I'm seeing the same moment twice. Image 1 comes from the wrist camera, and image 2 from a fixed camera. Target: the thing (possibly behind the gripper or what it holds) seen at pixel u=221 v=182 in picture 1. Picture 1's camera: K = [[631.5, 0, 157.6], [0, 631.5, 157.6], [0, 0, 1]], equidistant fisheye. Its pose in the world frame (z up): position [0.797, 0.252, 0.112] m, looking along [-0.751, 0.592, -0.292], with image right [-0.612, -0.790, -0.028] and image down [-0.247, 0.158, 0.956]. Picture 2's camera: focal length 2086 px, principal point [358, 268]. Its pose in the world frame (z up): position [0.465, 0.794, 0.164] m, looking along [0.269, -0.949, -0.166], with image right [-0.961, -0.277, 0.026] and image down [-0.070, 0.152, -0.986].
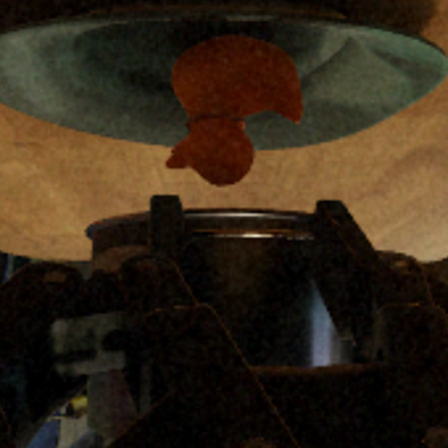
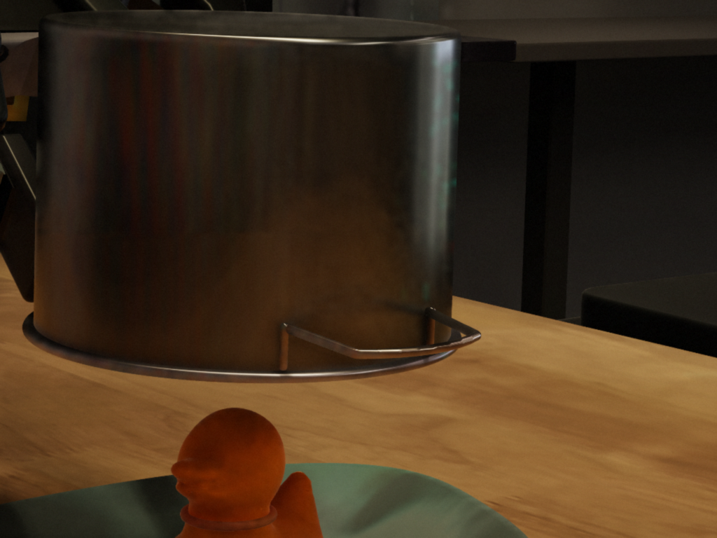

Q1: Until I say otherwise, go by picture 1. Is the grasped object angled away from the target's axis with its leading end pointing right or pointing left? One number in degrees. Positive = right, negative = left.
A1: 0
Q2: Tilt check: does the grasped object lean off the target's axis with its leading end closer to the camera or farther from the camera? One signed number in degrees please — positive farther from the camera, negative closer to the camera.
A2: -1
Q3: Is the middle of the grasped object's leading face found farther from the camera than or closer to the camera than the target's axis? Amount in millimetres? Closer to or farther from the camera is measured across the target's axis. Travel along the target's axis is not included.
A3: Farther, 2.4 mm
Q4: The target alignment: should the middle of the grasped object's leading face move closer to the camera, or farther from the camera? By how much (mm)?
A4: Closer, 2.4 mm
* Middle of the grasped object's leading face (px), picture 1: [221, 234]
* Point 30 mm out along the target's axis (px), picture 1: [221, 265]
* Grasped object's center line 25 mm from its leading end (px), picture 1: [221, 305]
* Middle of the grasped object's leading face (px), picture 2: [243, 334]
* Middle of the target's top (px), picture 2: [234, 414]
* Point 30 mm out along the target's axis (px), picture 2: [236, 280]
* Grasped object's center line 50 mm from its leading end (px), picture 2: [249, 107]
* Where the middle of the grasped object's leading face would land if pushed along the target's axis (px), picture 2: [241, 416]
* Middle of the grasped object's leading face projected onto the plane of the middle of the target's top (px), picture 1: [222, 183]
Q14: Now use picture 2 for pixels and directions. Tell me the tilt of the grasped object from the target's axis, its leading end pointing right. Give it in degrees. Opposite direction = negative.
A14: -1
